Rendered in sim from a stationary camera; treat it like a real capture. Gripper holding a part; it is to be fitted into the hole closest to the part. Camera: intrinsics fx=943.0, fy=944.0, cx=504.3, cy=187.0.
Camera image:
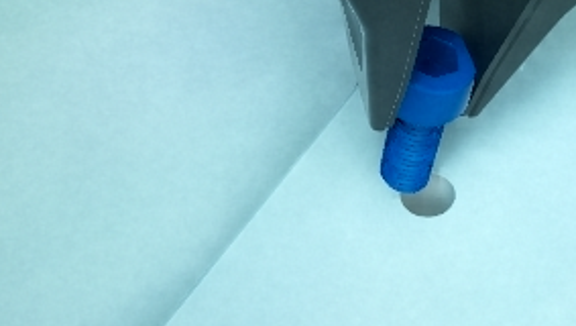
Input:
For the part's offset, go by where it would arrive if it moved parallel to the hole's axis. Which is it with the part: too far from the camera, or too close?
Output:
Too far from the camera, 1.6 mm.
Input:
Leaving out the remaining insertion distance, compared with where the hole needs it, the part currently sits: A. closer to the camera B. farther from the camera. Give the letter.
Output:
B
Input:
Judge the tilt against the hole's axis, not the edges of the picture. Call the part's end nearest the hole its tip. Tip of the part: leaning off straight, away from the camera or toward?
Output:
Away
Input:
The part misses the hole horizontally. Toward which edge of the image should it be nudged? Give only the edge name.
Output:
right
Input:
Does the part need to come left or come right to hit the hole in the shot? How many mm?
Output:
Right, 3.8 mm
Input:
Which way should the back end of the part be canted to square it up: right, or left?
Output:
It should be canted left.
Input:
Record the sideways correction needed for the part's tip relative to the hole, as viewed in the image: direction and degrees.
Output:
Right, 8.1°
